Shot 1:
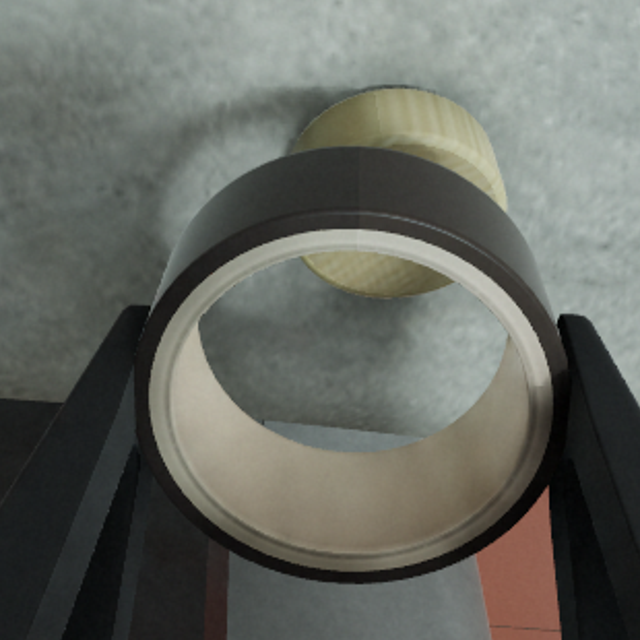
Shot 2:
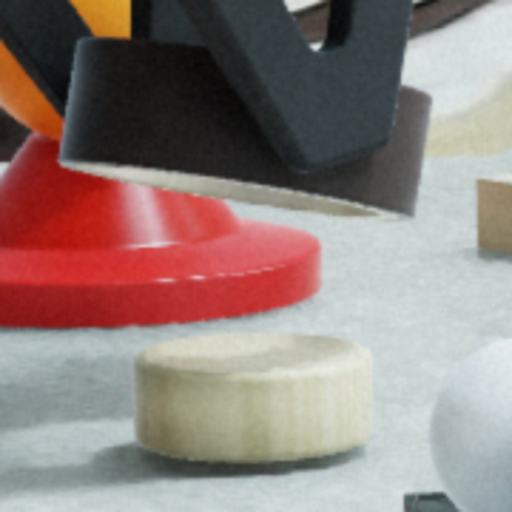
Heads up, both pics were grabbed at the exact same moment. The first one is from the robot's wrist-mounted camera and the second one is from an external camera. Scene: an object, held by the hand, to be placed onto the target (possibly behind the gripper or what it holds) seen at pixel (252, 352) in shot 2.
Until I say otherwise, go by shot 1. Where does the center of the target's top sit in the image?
[398, 223]

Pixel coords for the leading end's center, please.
[352, 322]

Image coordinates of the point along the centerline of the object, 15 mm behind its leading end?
[350, 398]

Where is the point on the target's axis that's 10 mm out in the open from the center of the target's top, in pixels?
[407, 273]

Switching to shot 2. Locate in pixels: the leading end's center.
[236, 192]

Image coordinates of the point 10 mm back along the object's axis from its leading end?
[247, 119]

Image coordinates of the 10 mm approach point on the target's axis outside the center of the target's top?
[250, 278]

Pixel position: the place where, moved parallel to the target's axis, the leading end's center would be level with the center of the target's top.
[239, 341]

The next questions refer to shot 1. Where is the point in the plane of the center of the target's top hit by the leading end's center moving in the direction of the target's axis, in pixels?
[341, 212]

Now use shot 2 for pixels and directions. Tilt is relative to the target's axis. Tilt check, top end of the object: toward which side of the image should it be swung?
Left

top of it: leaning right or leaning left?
right

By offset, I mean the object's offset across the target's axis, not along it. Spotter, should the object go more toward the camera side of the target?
Yes

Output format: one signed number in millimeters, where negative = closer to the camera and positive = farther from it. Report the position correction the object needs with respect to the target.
-9

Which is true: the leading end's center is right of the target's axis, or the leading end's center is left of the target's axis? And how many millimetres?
Left, 2 mm

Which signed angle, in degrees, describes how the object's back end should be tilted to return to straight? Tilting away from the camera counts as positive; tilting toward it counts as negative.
-12°

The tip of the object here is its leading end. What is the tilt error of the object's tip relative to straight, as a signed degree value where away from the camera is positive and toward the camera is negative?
-12°
